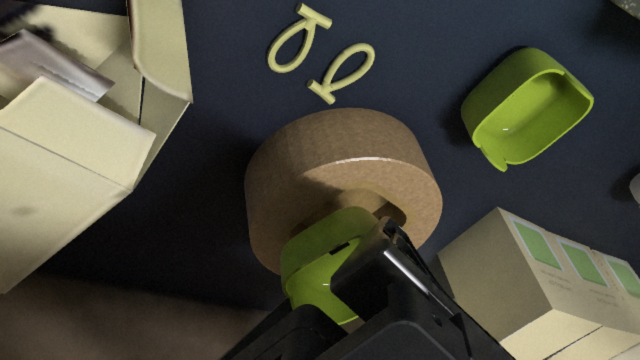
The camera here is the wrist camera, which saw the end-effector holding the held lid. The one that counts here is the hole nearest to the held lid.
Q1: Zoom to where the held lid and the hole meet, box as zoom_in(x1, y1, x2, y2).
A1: zoom_in(220, 50, 530, 360)
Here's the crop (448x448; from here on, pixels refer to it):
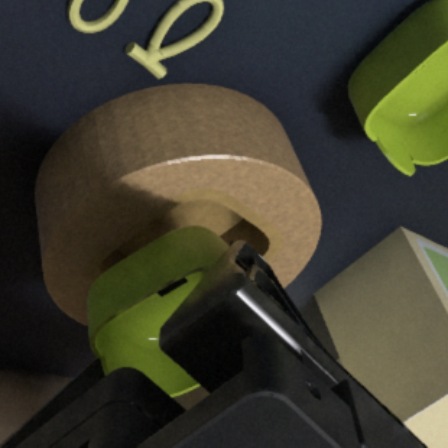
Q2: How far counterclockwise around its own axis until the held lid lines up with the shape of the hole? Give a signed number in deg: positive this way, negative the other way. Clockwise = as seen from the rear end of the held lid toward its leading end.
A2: 10.4
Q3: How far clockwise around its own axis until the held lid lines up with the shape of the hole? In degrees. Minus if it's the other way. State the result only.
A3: -10.4
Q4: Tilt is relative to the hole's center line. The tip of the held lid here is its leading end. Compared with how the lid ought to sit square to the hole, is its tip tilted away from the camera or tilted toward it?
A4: Away from the camera
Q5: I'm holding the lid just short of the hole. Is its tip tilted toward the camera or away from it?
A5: Away from the camera.
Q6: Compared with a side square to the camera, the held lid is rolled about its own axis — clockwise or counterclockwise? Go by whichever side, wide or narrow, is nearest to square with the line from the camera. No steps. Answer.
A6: Counterclockwise
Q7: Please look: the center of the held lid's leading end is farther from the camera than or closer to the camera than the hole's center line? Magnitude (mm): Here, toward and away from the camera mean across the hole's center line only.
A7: Closer, 8 mm
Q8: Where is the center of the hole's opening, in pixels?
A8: (185, 258)
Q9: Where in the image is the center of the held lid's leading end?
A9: (171, 282)
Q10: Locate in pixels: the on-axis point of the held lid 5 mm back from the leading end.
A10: (174, 294)
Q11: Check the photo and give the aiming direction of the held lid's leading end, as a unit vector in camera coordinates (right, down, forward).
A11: [-0.16, -0.60, 0.79]
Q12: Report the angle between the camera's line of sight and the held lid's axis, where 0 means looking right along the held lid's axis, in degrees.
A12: 45.6°
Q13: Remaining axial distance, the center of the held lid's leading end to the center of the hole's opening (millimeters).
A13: 13 mm
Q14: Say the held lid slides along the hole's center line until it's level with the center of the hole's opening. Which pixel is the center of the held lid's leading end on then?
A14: (162, 248)
